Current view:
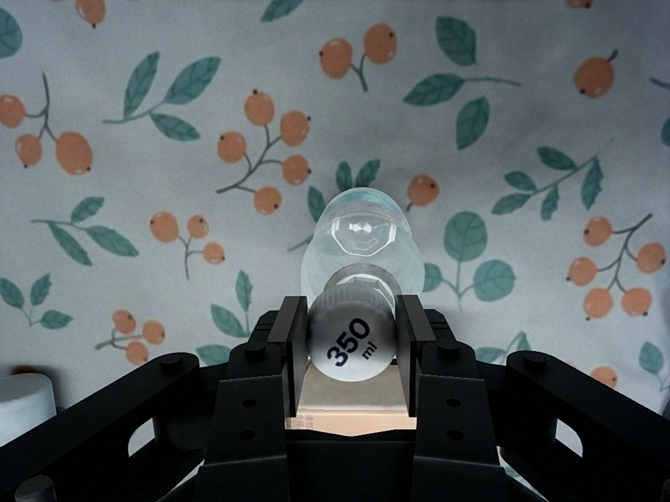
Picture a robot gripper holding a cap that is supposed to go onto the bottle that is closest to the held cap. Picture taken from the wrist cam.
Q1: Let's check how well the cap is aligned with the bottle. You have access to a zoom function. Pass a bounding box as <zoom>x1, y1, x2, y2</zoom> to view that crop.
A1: <zoom>280, 240, 430, 390</zoom>
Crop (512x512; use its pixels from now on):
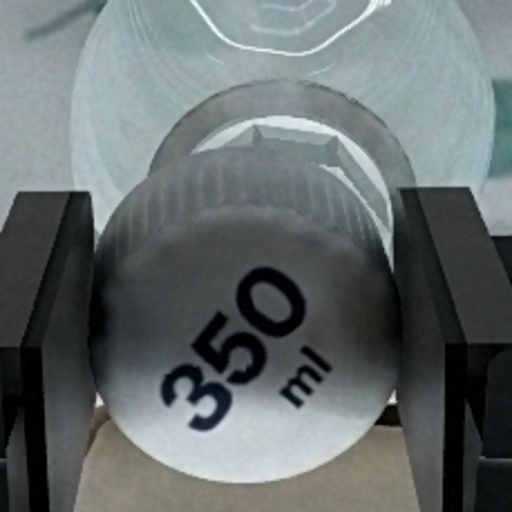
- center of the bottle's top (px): x=280, y=259
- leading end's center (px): x=239, y=280
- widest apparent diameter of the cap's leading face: 295 px
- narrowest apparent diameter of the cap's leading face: 262 px
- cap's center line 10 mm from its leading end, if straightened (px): x=236, y=322
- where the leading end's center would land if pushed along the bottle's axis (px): x=242, y=232
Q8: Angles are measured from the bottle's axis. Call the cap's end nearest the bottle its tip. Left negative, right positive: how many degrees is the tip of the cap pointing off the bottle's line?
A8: -4.6°
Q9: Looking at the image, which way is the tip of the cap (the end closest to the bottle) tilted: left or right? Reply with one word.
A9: left
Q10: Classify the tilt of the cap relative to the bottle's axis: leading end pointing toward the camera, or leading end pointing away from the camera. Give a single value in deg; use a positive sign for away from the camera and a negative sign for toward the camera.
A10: -4.3
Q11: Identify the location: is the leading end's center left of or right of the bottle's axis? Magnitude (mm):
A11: left, 4 mm
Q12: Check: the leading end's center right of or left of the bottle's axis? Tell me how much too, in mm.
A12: left, 4 mm
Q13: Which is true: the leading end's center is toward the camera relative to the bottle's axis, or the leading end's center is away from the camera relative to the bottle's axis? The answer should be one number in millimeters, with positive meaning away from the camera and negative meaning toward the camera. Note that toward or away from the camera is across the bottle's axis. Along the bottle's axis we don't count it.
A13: -3
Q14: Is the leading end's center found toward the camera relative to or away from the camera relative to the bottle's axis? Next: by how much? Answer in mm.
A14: toward, 3 mm
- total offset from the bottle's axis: 5 mm
